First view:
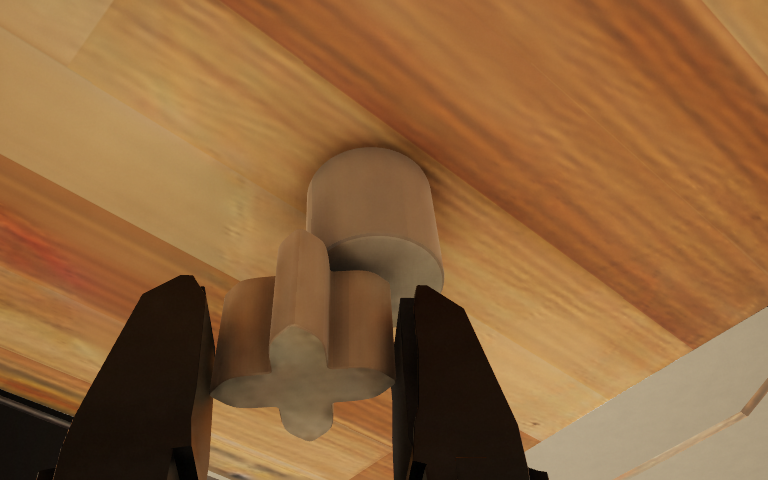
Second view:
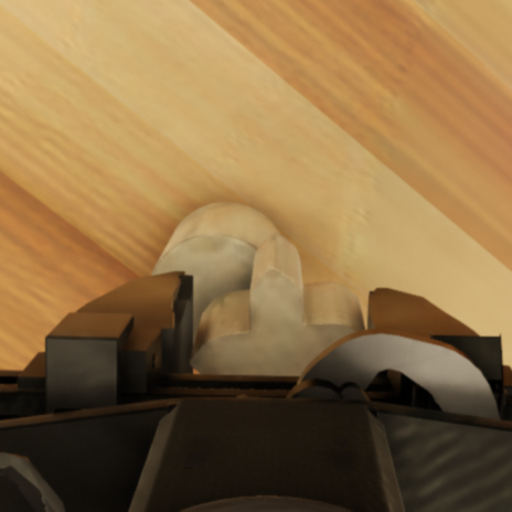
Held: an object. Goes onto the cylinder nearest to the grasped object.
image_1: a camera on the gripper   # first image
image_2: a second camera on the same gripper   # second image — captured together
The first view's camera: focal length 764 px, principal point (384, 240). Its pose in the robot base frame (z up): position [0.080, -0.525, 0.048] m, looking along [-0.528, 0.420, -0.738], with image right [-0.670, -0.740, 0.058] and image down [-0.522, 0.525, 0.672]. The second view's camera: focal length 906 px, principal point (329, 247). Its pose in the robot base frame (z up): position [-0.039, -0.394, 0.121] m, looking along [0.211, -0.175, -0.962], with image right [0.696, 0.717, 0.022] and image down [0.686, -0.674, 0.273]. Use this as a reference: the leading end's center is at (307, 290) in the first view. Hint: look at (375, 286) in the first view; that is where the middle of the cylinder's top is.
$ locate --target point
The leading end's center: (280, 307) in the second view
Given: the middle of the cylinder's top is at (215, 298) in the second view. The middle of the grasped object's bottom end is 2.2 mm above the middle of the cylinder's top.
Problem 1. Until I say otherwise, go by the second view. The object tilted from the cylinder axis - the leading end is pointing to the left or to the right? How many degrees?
left, 1 degree
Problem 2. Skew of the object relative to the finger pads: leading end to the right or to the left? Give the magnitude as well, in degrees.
0 degrees
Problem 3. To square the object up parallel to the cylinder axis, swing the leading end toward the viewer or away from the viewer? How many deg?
0 degrees
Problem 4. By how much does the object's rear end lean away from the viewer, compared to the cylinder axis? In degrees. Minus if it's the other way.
0
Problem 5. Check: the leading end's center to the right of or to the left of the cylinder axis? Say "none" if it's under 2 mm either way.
right
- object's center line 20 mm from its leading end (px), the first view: (303, 368)
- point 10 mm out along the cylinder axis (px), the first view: (377, 322)
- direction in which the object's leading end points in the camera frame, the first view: [-0.04, -0.67, 0.75]
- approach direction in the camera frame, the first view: [-0.06, -0.67, 0.74]
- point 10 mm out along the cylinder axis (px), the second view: (210, 314)
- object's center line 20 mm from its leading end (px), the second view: (279, 344)
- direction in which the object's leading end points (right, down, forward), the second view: [-0.04, -0.28, 0.96]
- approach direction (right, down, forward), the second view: [-0.02, -0.27, 0.96]
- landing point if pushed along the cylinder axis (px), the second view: (280, 304)
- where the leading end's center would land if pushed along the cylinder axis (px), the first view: (307, 282)
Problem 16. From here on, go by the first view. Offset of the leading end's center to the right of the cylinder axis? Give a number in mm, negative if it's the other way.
-14
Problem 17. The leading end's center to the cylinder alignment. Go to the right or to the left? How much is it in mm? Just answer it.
right, 14 mm
